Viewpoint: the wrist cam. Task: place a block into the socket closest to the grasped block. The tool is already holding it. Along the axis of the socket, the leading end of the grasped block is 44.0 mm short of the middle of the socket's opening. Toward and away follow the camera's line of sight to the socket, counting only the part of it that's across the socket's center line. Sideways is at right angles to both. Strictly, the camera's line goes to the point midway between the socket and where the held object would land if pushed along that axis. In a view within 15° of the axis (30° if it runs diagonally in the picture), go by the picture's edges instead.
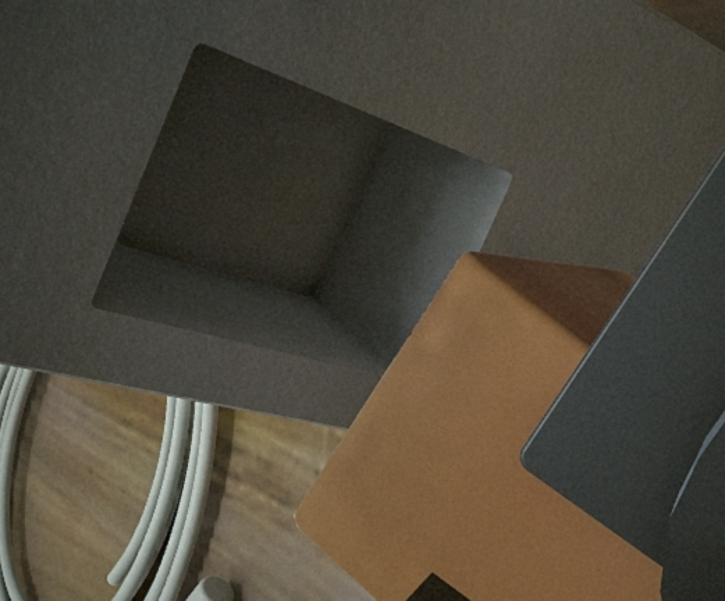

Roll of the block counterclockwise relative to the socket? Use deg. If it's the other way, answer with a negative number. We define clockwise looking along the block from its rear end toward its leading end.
-1

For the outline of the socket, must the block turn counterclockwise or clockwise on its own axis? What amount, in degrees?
1° counterclockwise

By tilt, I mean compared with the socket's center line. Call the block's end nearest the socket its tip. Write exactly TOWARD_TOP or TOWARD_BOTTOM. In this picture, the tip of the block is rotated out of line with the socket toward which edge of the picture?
TOWARD_TOP

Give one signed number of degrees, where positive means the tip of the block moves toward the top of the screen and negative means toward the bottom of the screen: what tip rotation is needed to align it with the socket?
-2

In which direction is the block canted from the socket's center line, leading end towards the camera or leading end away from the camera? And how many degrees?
29° towards

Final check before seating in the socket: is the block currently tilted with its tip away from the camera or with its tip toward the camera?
It is tilted with its tip 29° toward the camera.

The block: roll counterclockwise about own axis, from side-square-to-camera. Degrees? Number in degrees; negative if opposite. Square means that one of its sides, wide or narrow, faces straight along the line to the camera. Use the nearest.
+17

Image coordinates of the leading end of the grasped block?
[478, 374]

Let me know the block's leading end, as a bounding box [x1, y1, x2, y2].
[283, 245, 622, 519]

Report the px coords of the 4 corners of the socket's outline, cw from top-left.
[196, 40], [514, 174], [419, 384], [89, 306]

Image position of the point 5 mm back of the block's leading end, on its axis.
[509, 400]

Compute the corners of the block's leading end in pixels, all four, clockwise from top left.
[459, 245], [622, 268], [490, 461], [283, 519]

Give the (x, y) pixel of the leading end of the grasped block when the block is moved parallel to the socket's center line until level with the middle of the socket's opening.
[312, 251]

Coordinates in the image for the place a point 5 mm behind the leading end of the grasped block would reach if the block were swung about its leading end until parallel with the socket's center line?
[502, 392]
